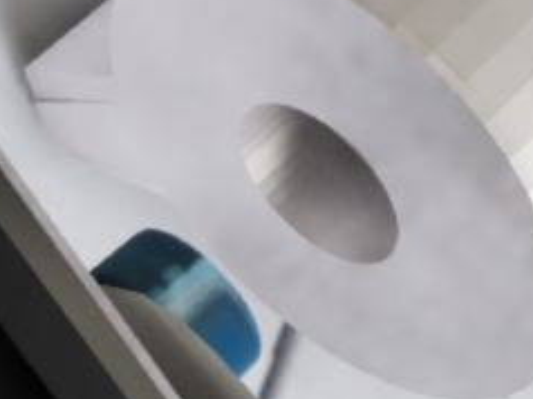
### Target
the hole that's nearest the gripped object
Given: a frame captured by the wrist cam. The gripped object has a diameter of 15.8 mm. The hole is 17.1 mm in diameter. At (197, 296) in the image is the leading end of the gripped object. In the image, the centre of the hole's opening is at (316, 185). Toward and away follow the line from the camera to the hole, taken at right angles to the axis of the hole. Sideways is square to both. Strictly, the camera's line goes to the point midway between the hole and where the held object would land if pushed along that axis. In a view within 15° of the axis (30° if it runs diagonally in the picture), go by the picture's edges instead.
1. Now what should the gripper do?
Shift the gripped object 3.3 mm towards the camera. Then guide it straight in.
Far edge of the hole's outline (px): (281, 217)
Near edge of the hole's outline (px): (354, 148)
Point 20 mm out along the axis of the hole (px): (157, 334)
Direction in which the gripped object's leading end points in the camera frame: [0.72, -0.61, 0.33]
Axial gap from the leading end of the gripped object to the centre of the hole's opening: 13.7 mm
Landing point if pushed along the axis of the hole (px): (302, 197)
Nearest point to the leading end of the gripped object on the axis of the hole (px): (209, 285)
